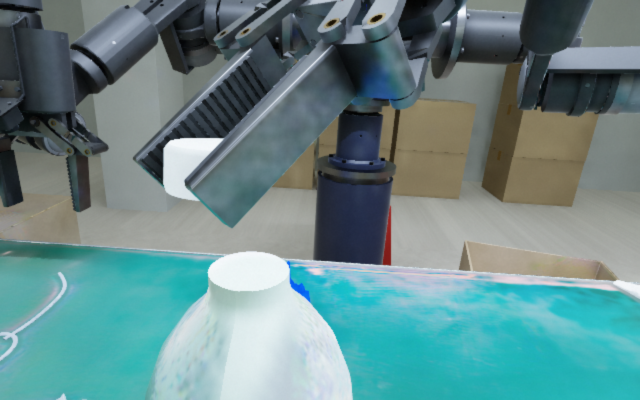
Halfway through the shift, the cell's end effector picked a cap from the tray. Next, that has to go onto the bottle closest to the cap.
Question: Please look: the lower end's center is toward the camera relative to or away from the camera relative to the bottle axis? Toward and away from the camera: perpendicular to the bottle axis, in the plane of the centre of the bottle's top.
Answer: Away
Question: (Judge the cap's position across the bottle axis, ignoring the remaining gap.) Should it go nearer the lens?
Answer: Yes
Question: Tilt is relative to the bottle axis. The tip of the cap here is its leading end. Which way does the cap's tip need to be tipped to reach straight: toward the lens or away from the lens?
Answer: Away from the lens, by 2°.
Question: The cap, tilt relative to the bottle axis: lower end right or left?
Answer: Left
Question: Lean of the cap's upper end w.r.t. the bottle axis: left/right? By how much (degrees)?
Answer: Right, 2°
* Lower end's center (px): [214, 188]
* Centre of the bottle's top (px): [249, 269]
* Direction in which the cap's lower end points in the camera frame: [-0.08, 0.96, 0.27]
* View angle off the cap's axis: 75°
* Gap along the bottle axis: 27.5 mm
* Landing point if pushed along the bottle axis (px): [216, 253]
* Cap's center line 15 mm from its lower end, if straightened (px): [213, 149]
